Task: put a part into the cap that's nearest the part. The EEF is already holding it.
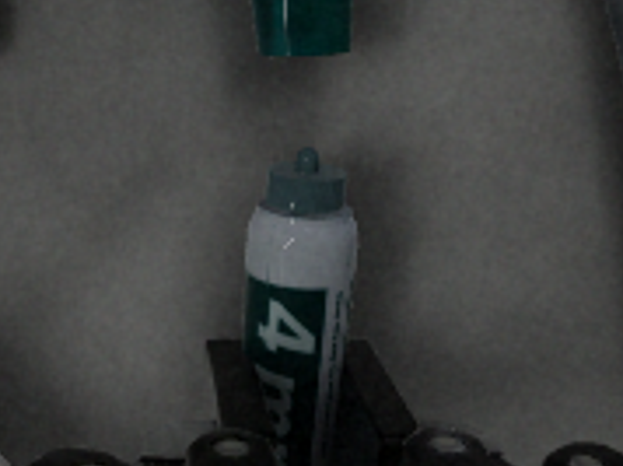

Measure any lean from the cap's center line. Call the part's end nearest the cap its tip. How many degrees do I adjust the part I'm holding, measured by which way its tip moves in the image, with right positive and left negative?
-6°

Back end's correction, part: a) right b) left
a
